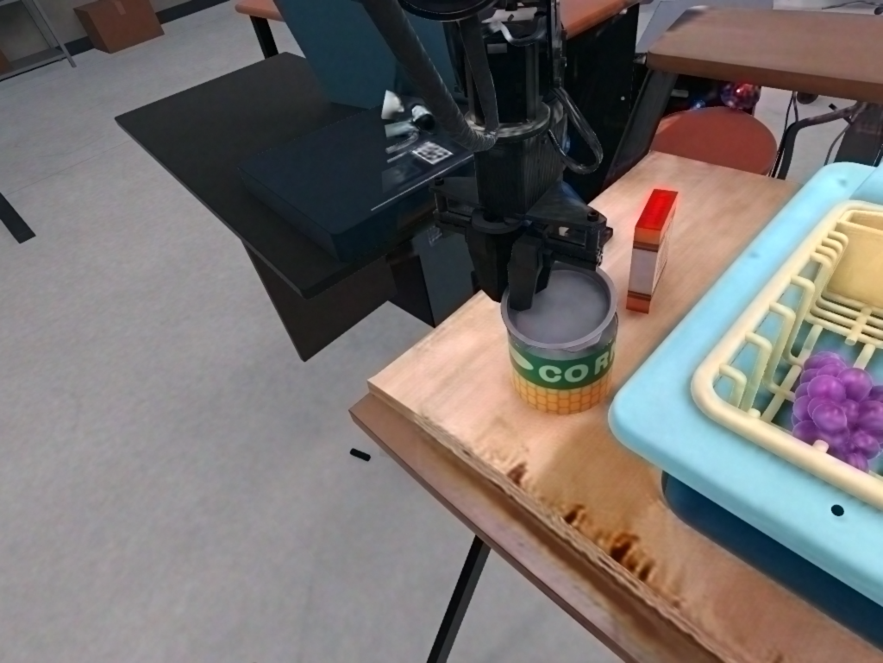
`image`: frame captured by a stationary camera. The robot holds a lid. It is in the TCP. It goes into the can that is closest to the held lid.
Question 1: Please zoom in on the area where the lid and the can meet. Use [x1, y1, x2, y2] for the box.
[440, 210, 630, 400]
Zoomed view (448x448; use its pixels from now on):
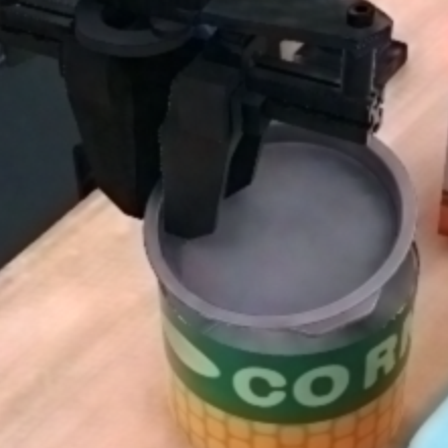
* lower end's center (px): (278, 235)
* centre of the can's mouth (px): (284, 264)
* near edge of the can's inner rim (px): (284, 356)
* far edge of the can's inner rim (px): (284, 183)
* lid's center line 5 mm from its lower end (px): (276, 222)
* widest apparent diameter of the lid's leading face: 235 px
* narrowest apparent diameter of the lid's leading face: 184 px
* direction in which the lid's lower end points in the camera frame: [0.24, 0.56, 0.79]
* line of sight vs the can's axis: 45.7 deg
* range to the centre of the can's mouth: 32.6 cm
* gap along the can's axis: 12 mm
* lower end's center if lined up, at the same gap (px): (285, 229)
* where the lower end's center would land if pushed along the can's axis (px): (278, 269)
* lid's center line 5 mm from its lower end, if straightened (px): (278, 220)
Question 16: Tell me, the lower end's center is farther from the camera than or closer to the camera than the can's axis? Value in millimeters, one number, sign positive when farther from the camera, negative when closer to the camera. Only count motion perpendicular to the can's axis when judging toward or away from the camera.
-2
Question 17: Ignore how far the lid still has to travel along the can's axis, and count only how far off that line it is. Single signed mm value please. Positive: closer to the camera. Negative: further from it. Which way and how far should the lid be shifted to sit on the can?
-2
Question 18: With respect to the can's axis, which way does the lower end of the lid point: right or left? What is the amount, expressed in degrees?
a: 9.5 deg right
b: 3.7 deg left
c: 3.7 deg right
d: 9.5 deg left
c
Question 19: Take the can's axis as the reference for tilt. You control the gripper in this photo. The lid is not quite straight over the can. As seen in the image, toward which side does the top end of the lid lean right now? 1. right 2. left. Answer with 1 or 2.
2
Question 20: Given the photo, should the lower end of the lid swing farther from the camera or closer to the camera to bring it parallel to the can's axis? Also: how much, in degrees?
10.2 deg closer
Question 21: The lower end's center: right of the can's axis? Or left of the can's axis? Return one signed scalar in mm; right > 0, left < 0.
-2
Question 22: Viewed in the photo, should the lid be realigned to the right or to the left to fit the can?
Right
